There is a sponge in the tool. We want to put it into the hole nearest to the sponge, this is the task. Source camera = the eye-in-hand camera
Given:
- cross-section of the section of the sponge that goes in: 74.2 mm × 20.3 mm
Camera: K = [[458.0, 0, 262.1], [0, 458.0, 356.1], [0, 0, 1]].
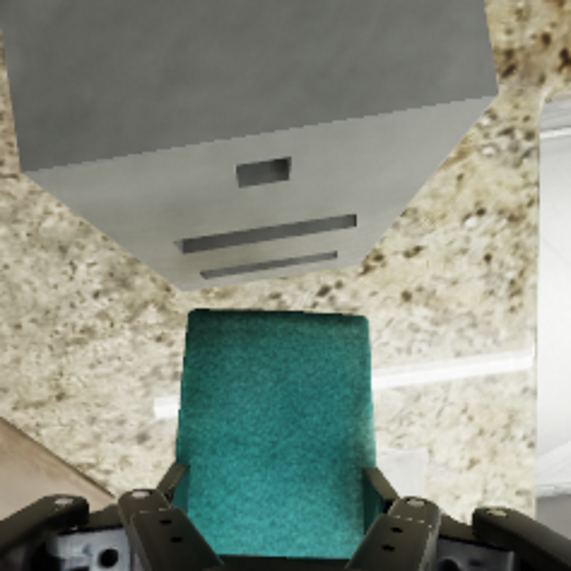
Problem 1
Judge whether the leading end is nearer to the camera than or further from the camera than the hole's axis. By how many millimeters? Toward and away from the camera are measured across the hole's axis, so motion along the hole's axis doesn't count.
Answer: Hard to tell from this view: probably between 8.0 mm nearer and 7.0 mm further. A closer look or another angle would help.
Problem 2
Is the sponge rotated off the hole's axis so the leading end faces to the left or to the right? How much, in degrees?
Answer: right, 9°
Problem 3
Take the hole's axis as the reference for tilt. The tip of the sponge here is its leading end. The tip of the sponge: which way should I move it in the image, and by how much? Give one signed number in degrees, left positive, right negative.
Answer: 9°
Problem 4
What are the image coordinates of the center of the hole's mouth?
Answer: (268, 233)
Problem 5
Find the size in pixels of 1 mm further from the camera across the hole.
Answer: 0.7
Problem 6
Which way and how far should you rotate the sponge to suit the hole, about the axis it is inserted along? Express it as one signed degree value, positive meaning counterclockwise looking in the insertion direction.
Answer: +3°
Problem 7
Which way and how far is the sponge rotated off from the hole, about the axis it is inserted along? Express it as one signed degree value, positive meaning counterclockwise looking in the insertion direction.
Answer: -3°
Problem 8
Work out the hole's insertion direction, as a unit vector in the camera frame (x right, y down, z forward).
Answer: [-0.15, -0.99, 0.02]
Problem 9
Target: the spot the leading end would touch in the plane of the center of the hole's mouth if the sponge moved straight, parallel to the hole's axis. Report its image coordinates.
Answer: (268, 234)
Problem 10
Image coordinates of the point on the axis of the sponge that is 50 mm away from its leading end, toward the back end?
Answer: (278, 442)
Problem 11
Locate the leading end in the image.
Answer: (280, 317)
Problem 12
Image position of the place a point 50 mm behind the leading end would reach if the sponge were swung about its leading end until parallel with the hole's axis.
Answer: (298, 439)
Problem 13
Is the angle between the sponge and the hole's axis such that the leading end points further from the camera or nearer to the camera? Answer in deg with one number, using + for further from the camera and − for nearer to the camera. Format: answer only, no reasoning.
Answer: 15
